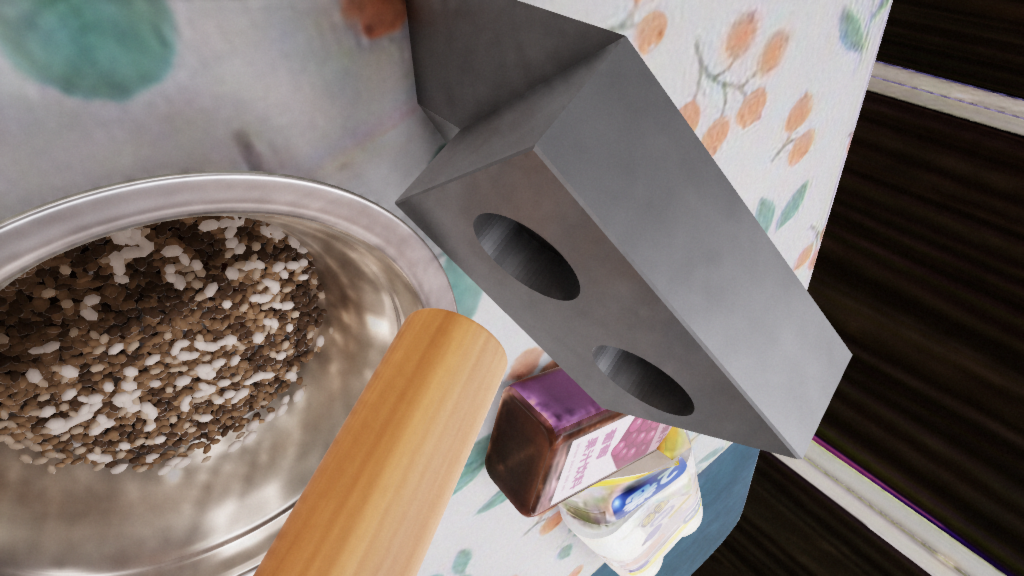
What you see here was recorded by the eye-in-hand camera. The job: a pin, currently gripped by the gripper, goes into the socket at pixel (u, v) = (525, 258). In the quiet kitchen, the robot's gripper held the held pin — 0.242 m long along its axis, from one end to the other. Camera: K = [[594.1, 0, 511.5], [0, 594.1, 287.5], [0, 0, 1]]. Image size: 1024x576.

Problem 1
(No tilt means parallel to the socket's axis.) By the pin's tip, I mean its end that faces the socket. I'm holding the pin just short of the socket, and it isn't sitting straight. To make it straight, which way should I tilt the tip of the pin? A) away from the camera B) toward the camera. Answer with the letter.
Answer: B
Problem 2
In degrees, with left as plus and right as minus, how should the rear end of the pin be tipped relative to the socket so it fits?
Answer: +9.1°
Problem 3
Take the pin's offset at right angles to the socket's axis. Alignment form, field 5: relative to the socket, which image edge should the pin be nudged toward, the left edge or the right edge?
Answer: Right edge
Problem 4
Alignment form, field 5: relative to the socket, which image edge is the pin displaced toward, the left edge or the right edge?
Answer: Left edge
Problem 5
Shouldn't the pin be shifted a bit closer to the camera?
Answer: Yes
